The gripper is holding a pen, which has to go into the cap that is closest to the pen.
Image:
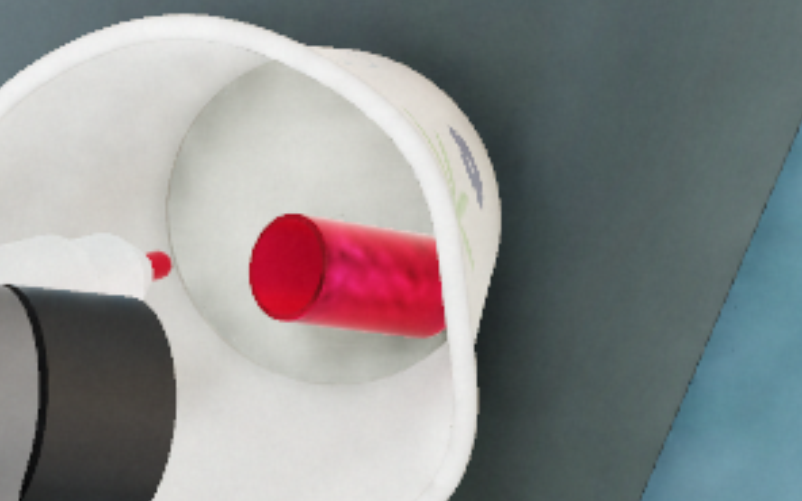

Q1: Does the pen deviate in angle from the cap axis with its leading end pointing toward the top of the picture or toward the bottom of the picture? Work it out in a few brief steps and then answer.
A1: Leading end at [164, 263]
10 mm back along its center line: [121, 274]
If it were straight, that would be at [108, 255]
The difference has a component of 17.1 px toward the bottom of the picture
At about 7.62 px/mm, that's 17.1 / 7.62 = 2.2 mm
Its back end leans asin(2.2 / 10) = 13° that way, so its leading end points toward the top of the picture
Final answer: Up
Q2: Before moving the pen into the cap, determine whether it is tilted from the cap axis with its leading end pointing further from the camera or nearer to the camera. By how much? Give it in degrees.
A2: 14° further
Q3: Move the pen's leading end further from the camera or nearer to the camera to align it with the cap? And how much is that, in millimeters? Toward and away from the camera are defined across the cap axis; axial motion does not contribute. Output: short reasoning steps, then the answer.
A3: Leading end at [164, 263], cap at [286, 267]
Gap along the axis ≈ 23.1 mm
Pushed straight in, it lands at [282, 279]
Its miss has a component of 2.8 px further from the camera
Scale that way ≈ 5.04 px/mm
Offset = 2.8 / 5.04 = 0.6 mm
Final answer: 0.6 mm nearer
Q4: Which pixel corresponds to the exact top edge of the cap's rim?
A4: [293, 219]
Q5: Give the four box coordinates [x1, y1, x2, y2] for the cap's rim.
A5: [252, 219, 321, 314]
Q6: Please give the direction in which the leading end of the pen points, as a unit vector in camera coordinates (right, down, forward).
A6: [0.51, -0.15, 0.85]
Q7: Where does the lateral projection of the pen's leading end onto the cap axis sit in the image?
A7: [169, 249]
